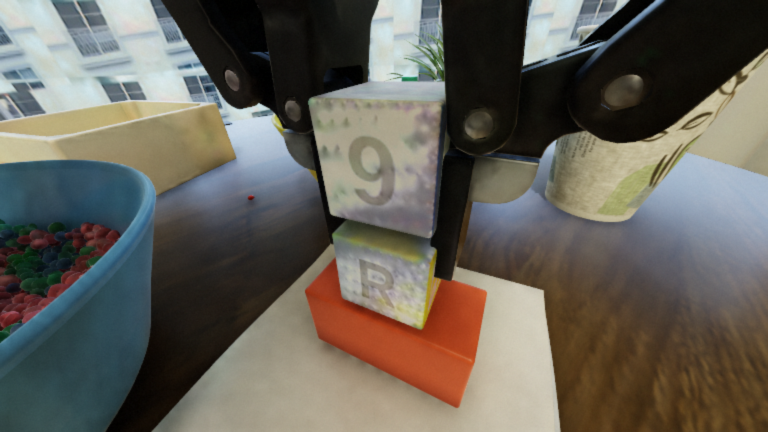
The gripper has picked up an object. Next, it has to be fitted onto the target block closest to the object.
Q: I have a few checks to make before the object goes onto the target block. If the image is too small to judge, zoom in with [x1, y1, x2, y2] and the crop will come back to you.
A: [250, 0, 500, 250]
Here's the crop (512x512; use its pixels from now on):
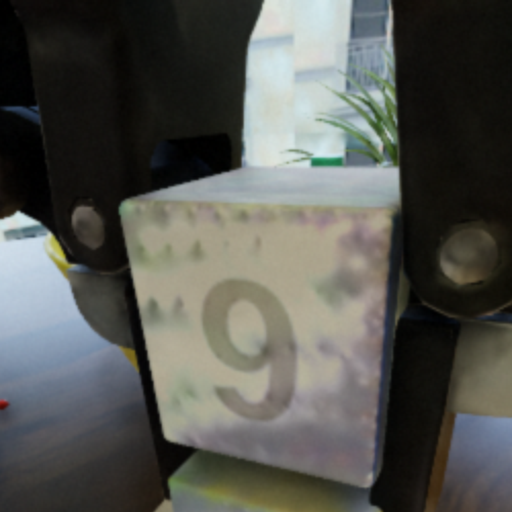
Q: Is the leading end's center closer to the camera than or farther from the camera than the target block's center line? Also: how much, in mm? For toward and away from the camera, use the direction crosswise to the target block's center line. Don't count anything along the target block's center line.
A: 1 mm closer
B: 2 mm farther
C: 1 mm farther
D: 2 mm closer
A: B
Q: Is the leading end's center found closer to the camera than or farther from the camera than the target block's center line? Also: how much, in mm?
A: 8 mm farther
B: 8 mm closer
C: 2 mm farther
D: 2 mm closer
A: C
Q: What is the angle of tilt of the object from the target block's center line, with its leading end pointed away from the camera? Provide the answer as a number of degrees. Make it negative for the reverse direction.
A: 0
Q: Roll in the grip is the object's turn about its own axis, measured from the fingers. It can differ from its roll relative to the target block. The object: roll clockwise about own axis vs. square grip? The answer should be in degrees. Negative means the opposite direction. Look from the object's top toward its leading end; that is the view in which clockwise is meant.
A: 0
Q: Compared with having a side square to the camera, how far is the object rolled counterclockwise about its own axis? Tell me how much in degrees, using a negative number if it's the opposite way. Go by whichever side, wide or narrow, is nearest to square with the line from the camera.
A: -23
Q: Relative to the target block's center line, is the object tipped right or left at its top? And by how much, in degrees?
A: 1° left
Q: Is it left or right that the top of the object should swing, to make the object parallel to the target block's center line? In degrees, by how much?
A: 1° right
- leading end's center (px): (302, 411)
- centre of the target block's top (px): (302, 447)
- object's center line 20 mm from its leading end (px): (301, 275)
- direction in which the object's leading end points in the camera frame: [0.04, 0.83, 0.56]
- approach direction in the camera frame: [0.02, 0.83, 0.56]
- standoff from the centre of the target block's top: 5 mm
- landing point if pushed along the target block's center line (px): (302, 438)
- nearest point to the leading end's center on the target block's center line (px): (302, 419)
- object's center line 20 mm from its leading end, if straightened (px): (303, 275)
